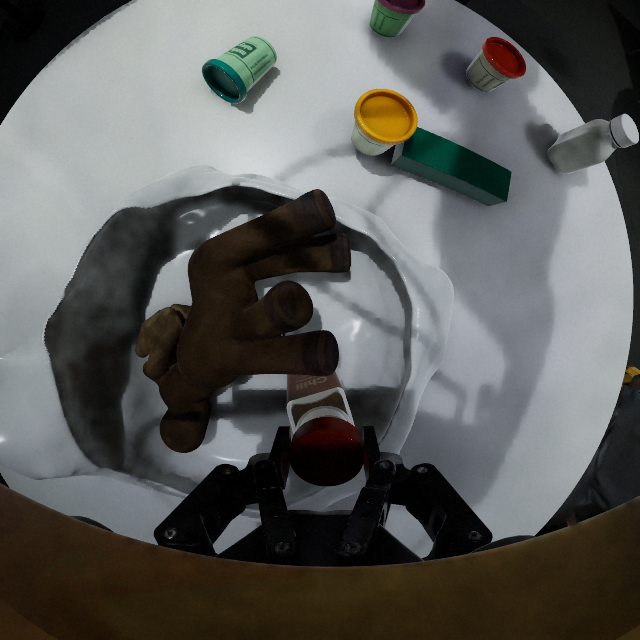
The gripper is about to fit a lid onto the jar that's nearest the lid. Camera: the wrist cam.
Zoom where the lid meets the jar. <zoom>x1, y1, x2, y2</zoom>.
<zoom>270, 370, 400, 500</zoom>
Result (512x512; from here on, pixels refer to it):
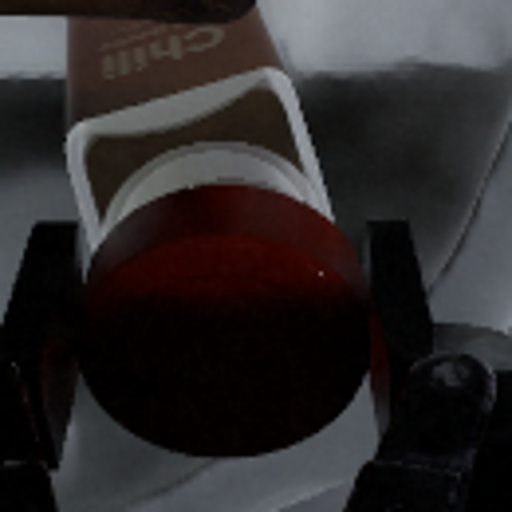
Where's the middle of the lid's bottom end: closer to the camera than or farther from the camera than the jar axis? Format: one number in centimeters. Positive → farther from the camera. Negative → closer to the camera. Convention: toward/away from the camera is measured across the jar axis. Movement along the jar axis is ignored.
0.0
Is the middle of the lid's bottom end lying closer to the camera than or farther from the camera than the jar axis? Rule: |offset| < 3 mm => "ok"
ok
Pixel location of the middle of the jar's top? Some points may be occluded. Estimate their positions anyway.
(223, 282)
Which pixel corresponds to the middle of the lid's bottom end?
(225, 300)
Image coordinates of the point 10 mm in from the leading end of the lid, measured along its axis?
(223, 337)
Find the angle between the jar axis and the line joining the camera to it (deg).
31.1
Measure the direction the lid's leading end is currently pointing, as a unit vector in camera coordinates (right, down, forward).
[0.05, -0.24, 0.97]
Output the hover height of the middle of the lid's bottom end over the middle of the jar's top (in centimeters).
0.6
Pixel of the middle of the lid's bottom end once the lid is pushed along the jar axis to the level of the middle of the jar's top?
(221, 281)
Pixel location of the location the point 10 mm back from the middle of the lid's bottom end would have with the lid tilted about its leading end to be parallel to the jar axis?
(232, 333)
